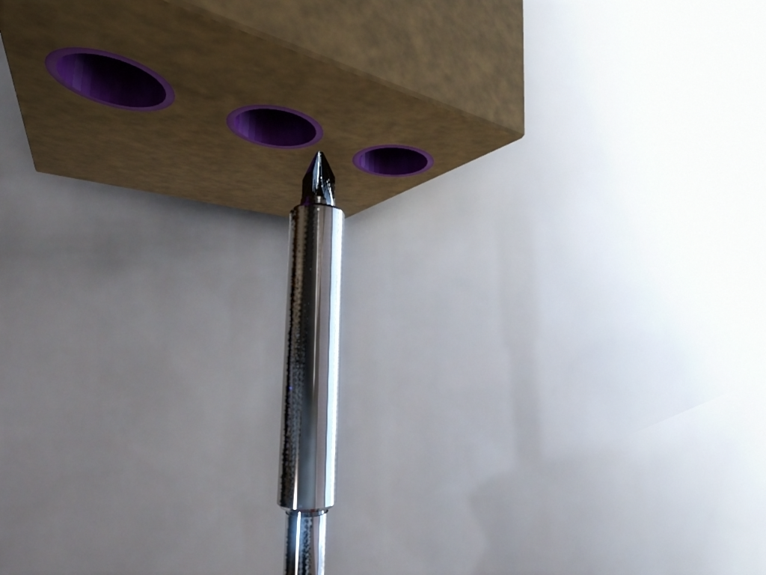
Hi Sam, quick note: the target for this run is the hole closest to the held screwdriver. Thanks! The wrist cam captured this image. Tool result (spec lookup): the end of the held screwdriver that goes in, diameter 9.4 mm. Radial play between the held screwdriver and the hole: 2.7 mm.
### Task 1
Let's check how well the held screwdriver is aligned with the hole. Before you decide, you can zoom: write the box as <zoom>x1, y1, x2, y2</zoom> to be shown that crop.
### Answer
<zoom>110, 0, 450, 340</zoom>
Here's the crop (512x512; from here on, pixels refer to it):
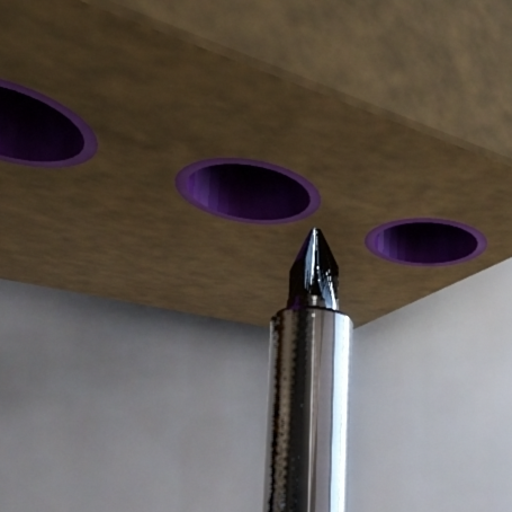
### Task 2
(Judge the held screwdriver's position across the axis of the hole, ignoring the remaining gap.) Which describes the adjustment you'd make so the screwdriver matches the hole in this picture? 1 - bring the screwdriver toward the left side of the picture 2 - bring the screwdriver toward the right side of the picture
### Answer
1
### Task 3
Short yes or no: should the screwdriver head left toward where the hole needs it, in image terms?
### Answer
Yes
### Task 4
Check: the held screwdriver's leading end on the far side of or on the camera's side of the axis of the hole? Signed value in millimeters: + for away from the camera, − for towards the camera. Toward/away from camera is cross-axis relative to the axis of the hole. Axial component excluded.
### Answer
-4.2
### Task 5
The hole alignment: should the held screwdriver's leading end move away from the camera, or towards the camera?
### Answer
away
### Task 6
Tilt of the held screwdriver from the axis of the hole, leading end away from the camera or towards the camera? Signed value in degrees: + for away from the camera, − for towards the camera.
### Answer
3
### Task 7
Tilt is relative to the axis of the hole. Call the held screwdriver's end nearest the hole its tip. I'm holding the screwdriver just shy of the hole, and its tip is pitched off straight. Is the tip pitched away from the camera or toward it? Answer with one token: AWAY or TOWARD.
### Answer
AWAY
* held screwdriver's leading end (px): [315, 229]
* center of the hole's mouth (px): [249, 194]
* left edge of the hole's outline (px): [186, 187]
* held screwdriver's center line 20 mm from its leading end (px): [309, 393]
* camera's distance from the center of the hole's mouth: 9.4 cm
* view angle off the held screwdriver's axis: 64°
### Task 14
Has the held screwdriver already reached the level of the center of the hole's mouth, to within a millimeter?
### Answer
no
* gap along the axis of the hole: 5.4 mm
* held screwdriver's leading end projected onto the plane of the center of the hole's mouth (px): [317, 186]
